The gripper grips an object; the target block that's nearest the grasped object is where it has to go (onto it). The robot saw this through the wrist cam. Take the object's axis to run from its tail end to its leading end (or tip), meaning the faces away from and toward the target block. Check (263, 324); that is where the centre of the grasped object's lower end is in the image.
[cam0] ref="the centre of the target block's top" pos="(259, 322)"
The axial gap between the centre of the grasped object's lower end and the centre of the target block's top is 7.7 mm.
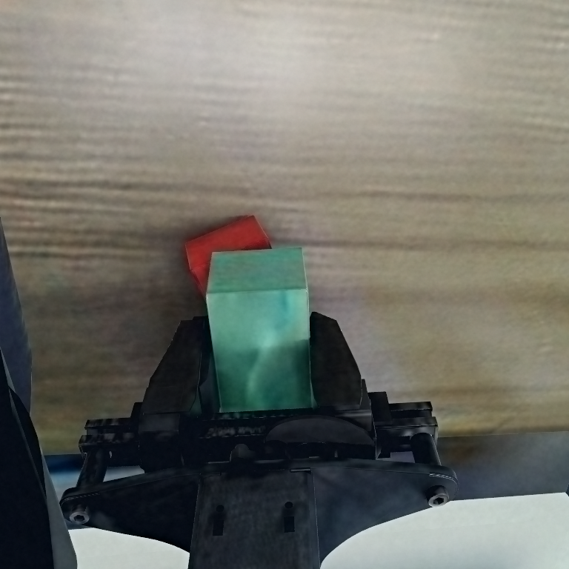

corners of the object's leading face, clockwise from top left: (211, 251), (302, 246), (308, 388), (229, 393)
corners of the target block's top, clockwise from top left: (189, 269), (268, 236), (321, 369), (251, 400)
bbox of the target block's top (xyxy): [189, 236, 321, 400]
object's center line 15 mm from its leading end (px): (263, 348)
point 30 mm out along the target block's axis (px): (275, 362)
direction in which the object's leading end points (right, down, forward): [-0.03, -0.48, 0.88]
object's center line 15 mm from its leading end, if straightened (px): (271, 344)
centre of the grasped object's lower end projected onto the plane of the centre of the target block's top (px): (259, 315)
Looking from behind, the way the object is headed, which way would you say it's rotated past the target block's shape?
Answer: Clockwise.
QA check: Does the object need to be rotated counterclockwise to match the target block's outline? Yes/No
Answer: Yes
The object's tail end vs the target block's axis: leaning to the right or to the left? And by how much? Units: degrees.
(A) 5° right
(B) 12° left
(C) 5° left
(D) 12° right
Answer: B
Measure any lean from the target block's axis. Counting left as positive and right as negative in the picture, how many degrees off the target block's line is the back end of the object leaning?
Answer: 12°
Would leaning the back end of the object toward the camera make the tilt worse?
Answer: No
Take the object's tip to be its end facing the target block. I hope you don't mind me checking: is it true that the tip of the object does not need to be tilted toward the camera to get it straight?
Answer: Yes
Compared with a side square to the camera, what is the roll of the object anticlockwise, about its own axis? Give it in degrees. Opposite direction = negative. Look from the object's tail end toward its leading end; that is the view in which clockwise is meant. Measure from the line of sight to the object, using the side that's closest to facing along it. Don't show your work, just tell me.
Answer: 4
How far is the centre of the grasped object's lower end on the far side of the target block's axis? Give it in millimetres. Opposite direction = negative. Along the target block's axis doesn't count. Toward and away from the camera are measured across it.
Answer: -3
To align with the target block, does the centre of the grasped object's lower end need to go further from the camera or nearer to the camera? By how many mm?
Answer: 3 mm further
